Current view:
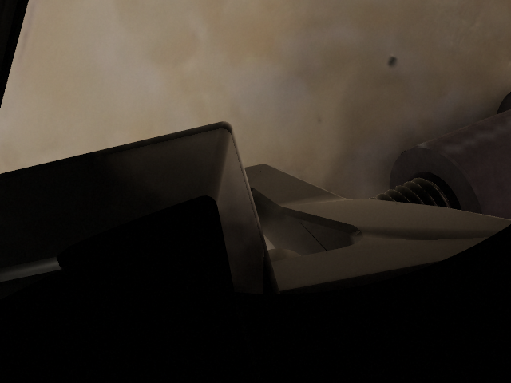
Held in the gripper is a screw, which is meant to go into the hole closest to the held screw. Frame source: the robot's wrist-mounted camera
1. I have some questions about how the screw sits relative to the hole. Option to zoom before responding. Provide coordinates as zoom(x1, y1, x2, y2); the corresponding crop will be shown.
zoom(281, 80, 511, 310)
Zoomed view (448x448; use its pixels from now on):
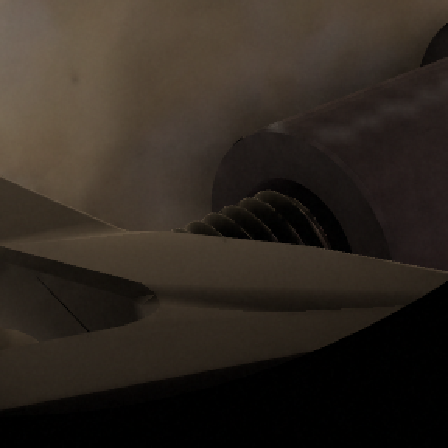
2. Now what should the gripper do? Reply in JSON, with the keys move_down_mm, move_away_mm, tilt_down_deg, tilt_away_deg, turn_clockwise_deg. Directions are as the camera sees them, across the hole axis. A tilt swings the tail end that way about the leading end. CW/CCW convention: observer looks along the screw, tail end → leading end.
{"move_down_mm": 0.2, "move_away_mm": 10.8, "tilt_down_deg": 0, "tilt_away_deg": -14, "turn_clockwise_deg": 0}
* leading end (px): [305, 245]
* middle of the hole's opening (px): [295, 252]
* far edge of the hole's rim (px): [252, 271]
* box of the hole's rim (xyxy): [241, 178, 355, 324]
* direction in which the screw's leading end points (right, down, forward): [0.91, -0.38, 0.15]
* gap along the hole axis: 7 mm
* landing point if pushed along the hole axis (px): [354, 223]
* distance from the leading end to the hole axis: 11 mm
